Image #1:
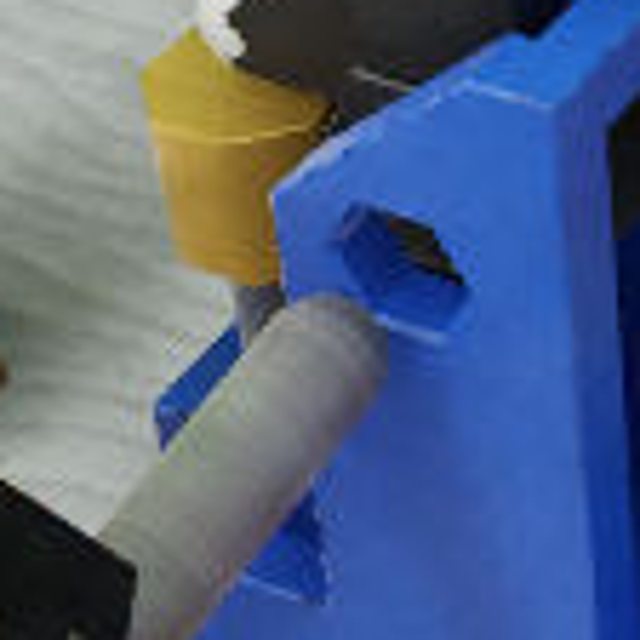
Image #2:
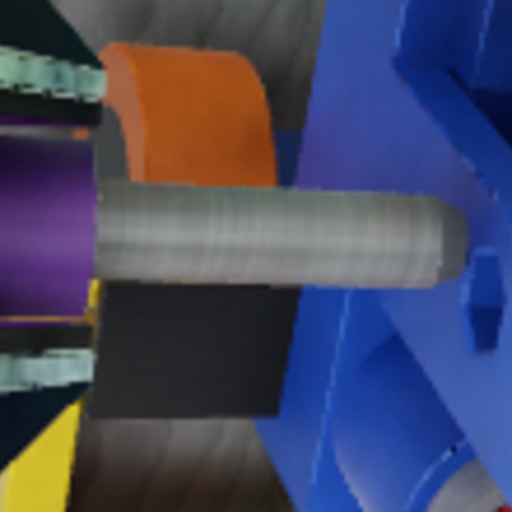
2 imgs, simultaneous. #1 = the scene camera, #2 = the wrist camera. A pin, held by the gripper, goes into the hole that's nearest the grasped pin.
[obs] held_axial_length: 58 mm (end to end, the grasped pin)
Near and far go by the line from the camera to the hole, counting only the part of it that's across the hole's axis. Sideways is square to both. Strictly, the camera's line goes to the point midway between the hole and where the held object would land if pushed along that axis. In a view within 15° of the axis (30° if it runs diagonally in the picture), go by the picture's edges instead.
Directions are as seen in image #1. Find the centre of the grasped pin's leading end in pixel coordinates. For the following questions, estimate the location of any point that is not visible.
(347,330)
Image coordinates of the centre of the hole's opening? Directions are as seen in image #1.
(399,273)
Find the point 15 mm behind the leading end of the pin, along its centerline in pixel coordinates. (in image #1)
(216,495)
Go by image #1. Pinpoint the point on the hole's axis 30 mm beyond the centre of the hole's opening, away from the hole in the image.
(101,592)
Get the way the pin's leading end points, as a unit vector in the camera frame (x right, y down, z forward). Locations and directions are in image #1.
[0.43, -0.61, 0.66]
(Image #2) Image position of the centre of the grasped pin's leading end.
(458,243)
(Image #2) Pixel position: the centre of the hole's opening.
(483,302)
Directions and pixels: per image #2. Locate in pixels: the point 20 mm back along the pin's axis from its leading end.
(217,234)
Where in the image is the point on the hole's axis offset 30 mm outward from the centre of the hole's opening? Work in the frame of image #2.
(115,292)
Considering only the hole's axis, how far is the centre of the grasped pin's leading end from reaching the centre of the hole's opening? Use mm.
1 mm
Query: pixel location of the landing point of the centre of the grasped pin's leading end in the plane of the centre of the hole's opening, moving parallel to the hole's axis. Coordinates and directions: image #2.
(474,243)
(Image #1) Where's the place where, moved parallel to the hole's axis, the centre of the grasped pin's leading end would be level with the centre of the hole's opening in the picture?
(360,316)
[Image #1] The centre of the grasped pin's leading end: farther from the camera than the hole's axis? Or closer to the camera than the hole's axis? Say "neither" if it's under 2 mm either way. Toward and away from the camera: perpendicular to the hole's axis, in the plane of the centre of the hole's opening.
Farther
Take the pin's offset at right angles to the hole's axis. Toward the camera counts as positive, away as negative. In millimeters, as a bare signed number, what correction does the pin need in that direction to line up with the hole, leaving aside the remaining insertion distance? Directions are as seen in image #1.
6
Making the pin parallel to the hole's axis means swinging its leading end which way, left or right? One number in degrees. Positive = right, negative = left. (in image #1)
4
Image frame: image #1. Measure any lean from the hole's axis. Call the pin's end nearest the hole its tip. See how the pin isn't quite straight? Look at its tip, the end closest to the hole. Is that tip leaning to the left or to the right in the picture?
Left
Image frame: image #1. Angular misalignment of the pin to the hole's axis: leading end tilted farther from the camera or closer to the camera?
Closer
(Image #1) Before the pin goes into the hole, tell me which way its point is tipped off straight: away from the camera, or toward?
Toward
